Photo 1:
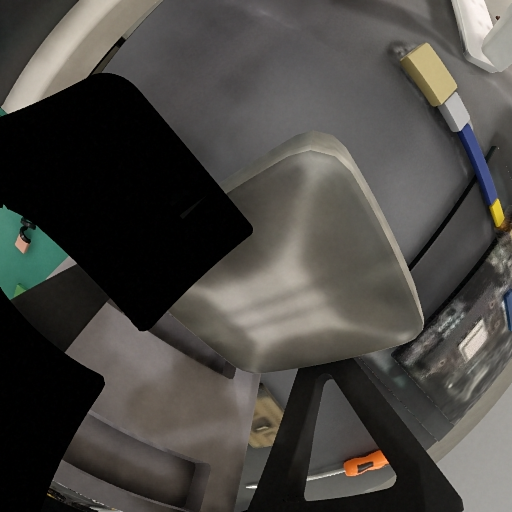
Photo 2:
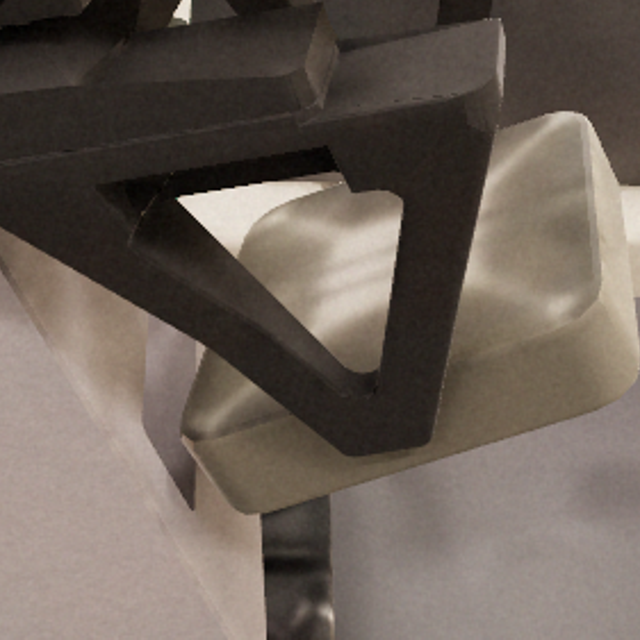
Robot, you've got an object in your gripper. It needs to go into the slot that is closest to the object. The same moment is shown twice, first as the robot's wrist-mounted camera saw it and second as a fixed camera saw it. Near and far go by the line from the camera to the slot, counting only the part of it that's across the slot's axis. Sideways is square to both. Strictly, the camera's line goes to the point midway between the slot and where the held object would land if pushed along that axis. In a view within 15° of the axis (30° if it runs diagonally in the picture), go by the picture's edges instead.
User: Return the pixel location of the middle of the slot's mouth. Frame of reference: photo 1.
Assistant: [170, 319]

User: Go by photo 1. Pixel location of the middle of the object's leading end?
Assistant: [197, 313]

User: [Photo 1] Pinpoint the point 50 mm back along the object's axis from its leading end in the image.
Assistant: [310, 273]

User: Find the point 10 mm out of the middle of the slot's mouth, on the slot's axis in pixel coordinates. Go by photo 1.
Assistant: [180, 309]

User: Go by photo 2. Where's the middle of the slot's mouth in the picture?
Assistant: [173, 349]

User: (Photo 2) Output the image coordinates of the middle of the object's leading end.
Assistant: [236, 354]

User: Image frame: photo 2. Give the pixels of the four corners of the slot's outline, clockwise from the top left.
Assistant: [155, 213], [196, 291], [194, 516], [141, 426]

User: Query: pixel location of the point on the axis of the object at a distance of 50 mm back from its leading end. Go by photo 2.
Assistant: [483, 273]

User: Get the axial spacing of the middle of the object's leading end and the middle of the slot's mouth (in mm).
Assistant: 11.5 mm

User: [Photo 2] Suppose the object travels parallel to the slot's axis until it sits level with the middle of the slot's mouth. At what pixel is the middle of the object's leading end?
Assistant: [176, 377]

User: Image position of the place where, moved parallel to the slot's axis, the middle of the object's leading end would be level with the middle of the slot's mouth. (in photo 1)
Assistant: [184, 324]

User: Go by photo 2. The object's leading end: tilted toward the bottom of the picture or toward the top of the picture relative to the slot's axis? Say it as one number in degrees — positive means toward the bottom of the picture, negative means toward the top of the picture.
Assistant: -3

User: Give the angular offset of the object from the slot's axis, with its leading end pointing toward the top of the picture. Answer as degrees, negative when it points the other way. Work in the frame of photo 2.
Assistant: 3

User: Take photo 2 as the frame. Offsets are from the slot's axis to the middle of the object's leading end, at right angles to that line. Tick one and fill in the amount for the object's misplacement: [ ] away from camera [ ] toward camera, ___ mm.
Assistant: Toward camera, 4.5 mm

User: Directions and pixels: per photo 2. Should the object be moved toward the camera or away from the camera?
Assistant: away from the camera

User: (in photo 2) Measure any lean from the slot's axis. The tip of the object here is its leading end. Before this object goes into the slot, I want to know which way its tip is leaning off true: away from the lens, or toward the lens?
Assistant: Away from the lens

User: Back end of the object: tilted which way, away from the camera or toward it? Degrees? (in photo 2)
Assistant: Toward the camera, 15°

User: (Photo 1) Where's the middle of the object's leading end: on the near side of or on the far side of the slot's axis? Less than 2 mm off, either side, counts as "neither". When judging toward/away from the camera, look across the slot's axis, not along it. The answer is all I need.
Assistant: Far side
